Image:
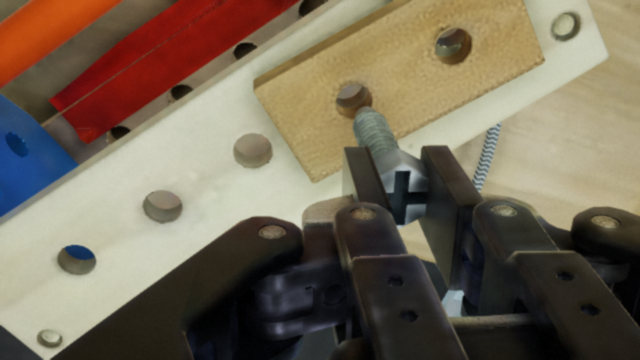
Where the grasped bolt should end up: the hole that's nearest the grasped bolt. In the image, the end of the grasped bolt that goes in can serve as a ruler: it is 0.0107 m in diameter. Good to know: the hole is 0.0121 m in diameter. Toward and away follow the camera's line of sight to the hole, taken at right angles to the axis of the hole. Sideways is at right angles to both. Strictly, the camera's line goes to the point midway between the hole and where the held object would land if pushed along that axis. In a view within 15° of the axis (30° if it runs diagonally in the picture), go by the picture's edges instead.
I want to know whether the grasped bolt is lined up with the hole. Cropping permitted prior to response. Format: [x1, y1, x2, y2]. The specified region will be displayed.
[290, 70, 410, 190]
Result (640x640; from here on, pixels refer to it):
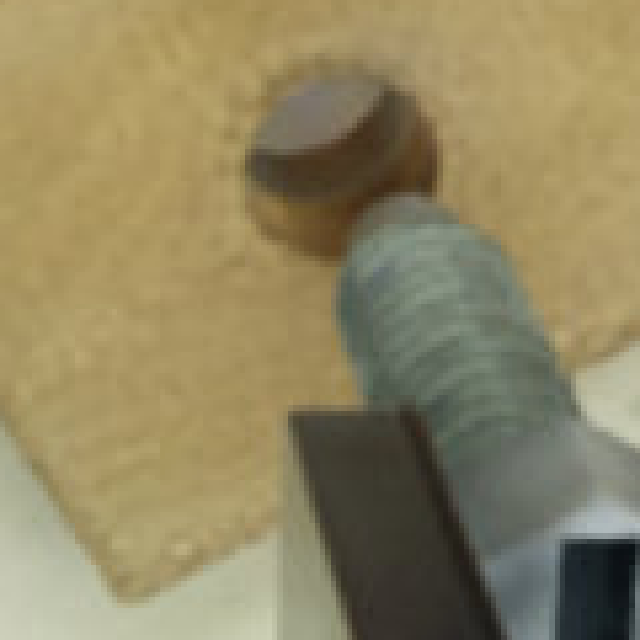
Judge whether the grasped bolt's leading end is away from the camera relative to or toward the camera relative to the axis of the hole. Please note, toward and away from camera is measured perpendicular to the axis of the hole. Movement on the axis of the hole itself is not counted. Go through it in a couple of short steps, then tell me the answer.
Leading end at [403, 245], hole at [343, 170]
Gap along the axis ≈ 7.8 mm
Pushed straight in, it lands at [382, 195]
Its miss has a component of 38.4 px away from the camera
Scale that way ≈ 14.62 px/mm
Offset = 38.4 / 14.62 = 2.6 mm
Answer: Away
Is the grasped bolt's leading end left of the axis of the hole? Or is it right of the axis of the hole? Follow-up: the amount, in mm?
Right, 1.6 mm
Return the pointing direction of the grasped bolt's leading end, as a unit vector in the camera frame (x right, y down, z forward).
[-0.11, -0.50, 0.86]
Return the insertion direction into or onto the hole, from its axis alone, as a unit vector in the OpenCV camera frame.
[-0.11, -0.48, 0.87]
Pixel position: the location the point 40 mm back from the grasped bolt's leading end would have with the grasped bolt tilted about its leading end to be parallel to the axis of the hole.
[538, 560]
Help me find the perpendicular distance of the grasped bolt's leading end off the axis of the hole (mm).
3.1 mm
